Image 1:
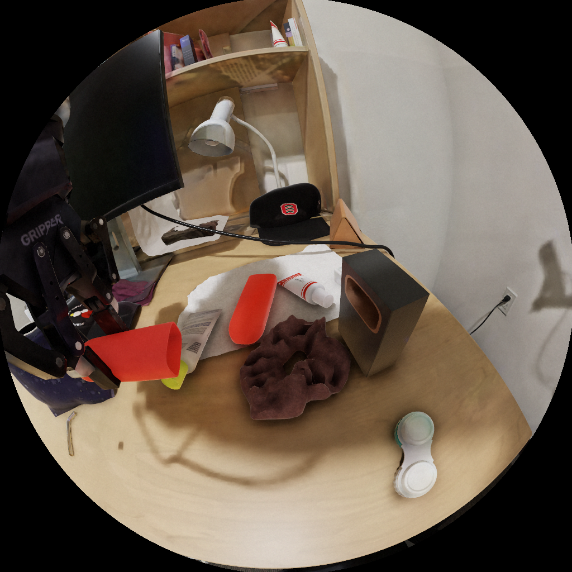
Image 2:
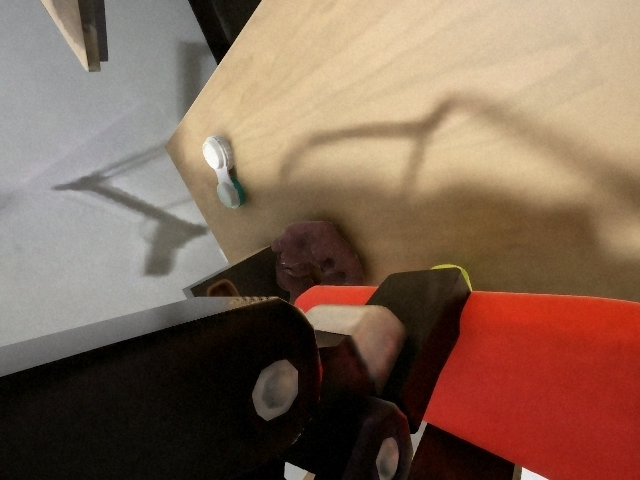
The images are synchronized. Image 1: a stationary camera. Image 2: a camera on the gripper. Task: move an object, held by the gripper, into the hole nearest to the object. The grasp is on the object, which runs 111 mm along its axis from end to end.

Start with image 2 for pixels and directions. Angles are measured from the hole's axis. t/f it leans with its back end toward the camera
true

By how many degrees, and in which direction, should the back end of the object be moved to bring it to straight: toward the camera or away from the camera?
3°, away from the camera

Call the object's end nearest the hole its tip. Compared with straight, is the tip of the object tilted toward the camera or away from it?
The tip is tilted 3° away from the camera.

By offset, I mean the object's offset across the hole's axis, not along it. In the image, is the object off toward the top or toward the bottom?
Bottom

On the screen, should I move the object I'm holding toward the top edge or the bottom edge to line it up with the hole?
top

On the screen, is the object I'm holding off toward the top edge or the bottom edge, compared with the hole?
bottom

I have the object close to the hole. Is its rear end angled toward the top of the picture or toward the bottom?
Bottom

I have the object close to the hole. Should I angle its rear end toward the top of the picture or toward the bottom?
Top

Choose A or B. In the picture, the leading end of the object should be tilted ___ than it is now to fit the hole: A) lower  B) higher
A
